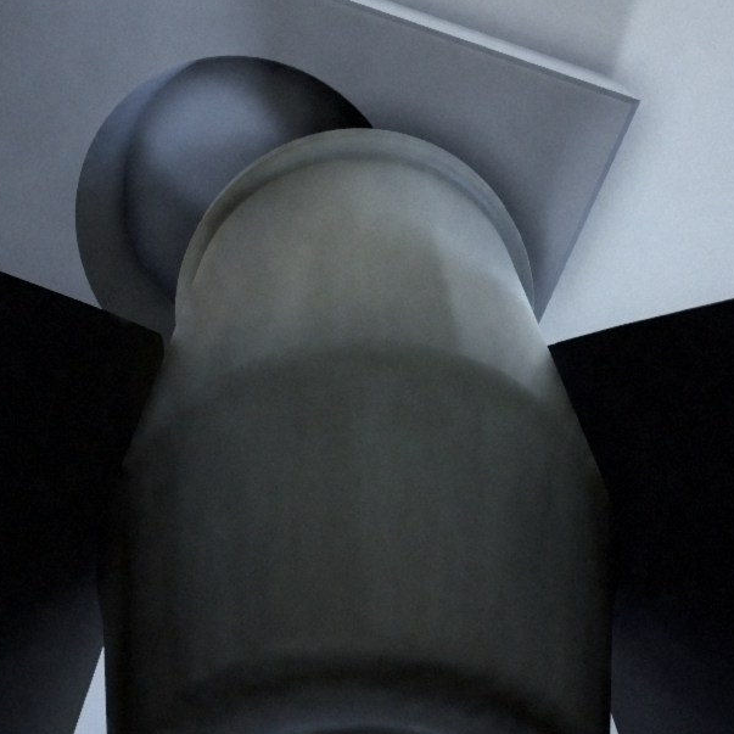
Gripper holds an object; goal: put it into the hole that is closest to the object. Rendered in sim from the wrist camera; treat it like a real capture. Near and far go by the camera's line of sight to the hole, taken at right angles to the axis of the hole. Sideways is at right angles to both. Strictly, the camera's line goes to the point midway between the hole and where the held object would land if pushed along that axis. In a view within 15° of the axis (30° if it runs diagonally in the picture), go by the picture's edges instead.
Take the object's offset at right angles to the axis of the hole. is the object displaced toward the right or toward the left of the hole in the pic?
toward the right
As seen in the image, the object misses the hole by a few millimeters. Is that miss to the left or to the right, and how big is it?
To the right, 17.6 mm
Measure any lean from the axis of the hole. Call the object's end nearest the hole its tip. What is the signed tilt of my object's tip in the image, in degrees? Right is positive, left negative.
-8°
